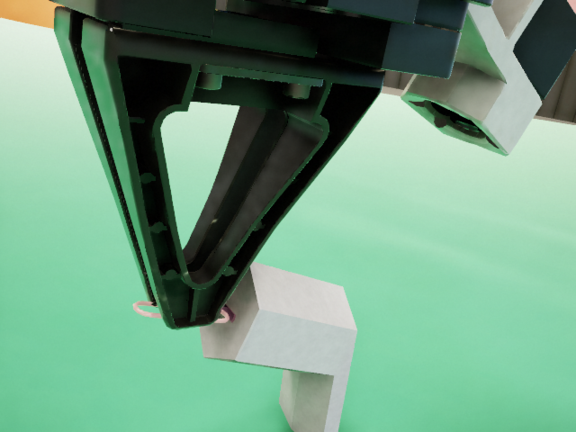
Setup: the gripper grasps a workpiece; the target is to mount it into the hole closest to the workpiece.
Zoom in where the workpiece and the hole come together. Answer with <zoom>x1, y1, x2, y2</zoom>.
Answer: <zoom>130, 210, 290, 370</zoom>
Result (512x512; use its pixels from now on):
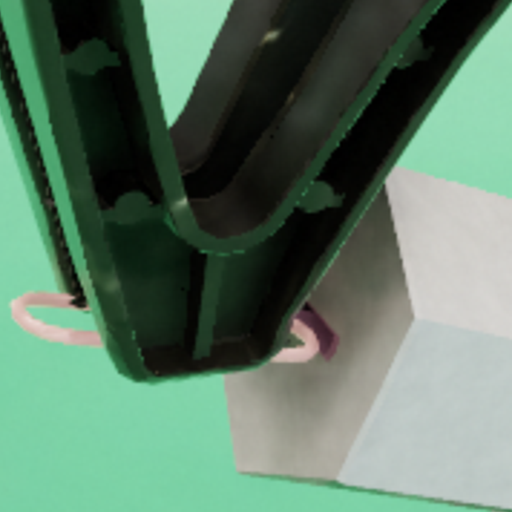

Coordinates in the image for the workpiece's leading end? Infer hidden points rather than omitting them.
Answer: (314, 337)

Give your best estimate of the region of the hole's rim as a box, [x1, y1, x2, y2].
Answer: [283, 287, 333, 354]

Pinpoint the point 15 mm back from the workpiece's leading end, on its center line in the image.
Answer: (161, 323)

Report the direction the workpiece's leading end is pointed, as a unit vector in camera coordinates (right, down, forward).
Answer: [0.79, 0.18, 0.59]

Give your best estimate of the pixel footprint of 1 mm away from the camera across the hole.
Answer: 6.2

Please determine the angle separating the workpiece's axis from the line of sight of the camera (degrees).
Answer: 58

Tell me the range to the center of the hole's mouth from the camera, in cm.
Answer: 16.9 cm

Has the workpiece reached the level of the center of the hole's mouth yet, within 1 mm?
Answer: yes

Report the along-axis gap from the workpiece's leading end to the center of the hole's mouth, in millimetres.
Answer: 0

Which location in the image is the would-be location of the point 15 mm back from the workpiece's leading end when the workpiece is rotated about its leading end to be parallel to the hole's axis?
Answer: (167, 307)

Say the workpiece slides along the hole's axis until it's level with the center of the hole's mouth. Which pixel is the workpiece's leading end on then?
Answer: (318, 338)

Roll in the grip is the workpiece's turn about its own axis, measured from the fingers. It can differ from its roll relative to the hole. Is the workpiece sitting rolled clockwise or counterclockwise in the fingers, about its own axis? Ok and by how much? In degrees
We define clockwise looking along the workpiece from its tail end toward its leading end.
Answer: 0 deg

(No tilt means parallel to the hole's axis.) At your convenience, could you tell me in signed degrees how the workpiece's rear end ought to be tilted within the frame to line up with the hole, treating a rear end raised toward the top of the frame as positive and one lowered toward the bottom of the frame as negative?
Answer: +5°

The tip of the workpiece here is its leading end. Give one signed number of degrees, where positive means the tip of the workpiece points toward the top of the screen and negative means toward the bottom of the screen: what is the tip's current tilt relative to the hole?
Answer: 5

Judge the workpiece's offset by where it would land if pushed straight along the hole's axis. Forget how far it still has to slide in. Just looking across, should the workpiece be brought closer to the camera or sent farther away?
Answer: farther away
